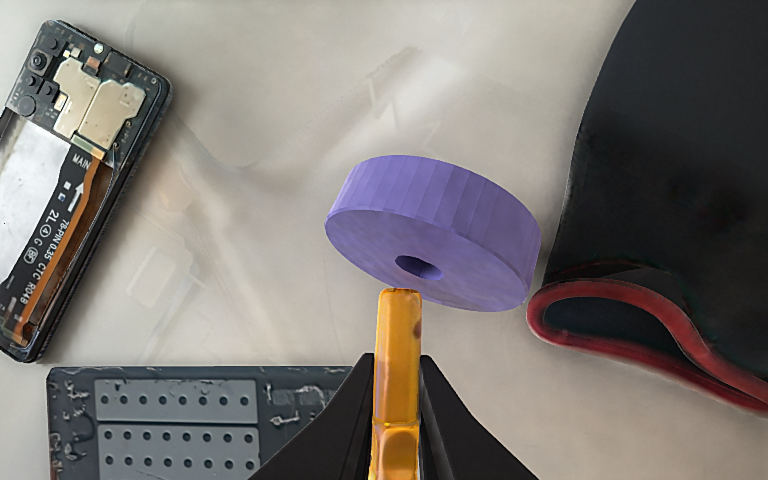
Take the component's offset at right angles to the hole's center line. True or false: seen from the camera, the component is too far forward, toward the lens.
False

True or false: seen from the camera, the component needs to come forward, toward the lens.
True

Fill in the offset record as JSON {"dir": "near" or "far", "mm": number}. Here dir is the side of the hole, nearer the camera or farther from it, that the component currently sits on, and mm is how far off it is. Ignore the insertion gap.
{"dir": "far", "mm": 12.0}

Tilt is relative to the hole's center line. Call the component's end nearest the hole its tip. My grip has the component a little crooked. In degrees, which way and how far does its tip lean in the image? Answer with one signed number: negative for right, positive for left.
19°

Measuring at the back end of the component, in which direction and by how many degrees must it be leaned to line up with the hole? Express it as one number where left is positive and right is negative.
+19°

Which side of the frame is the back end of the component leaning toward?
Right

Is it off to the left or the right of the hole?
left

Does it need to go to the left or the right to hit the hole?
right

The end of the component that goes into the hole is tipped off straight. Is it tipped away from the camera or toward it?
toward

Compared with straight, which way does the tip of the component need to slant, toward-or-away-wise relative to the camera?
Away from the camera
